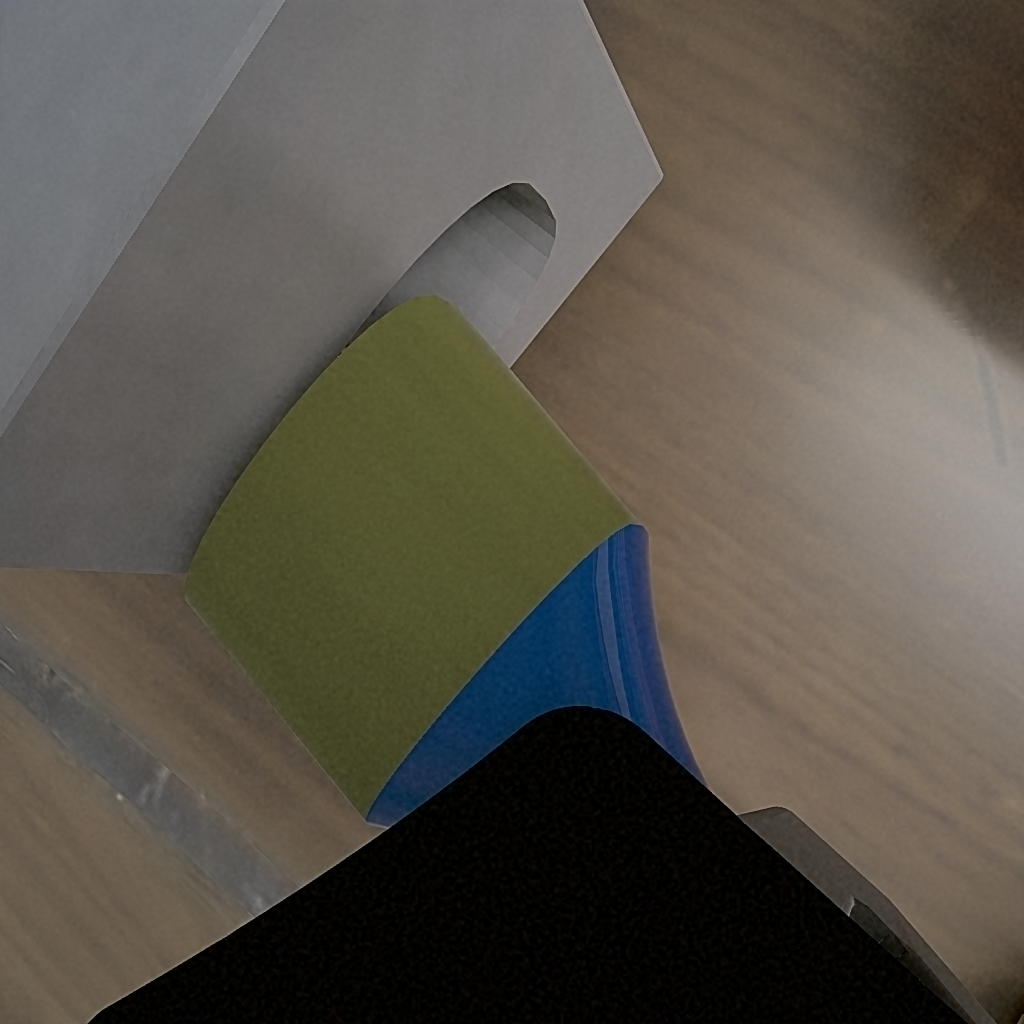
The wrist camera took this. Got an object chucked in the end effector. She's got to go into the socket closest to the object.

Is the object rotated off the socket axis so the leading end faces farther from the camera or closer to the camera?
Farther
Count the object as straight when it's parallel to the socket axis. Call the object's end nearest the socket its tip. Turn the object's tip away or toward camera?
toward
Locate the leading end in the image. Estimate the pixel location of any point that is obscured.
(333, 467)
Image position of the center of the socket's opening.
(418, 359)
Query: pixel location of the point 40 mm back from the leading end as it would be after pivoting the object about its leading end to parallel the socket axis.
(530, 687)
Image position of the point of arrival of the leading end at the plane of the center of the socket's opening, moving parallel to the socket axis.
(314, 445)
